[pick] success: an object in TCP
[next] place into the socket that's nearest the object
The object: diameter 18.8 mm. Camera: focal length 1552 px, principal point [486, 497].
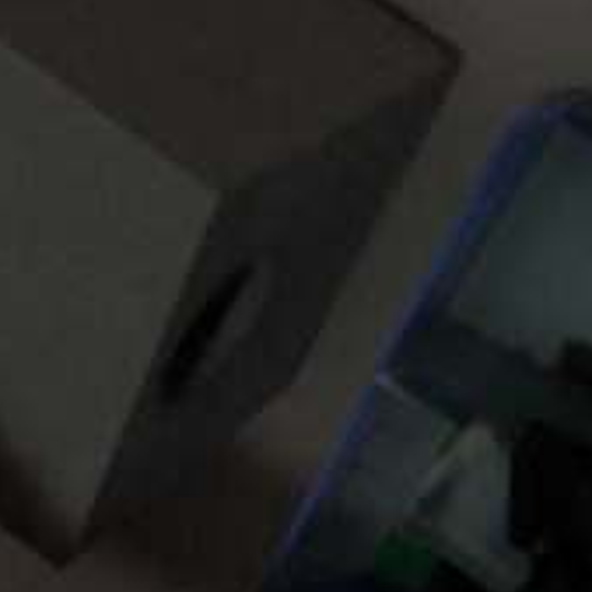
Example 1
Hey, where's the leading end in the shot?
[439, 472]

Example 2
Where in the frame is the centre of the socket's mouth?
[219, 330]

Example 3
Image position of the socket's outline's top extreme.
[272, 255]

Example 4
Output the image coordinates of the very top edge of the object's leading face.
[481, 412]

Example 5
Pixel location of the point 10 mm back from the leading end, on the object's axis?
[502, 516]

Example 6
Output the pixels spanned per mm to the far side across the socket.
2.1

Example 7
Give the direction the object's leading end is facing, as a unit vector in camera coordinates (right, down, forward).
[-0.82, -0.57, 0.06]

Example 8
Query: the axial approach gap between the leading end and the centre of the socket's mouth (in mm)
34 mm

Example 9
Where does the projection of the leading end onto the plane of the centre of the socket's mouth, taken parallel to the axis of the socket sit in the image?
[232, 323]
